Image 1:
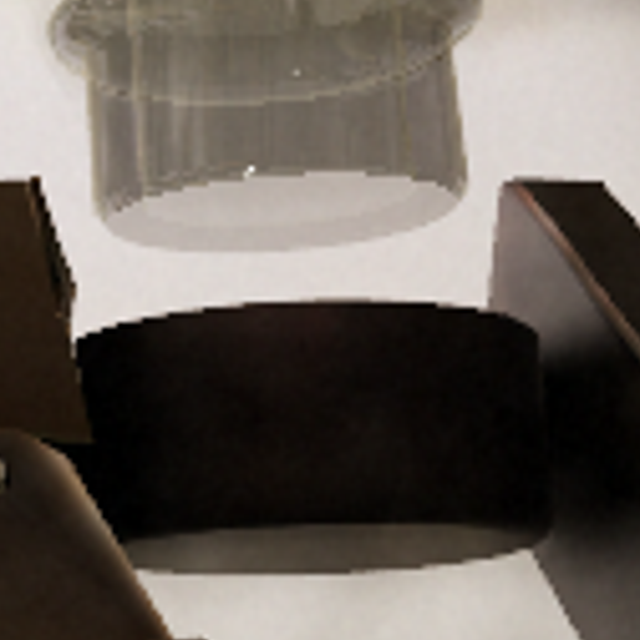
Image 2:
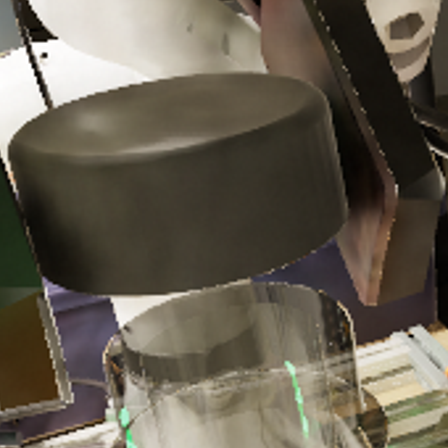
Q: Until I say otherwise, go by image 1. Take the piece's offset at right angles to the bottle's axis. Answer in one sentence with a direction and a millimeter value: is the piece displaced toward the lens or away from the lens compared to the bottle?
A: It is displaced 3.1 mm toward the lens.
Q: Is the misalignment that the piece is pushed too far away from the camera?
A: No
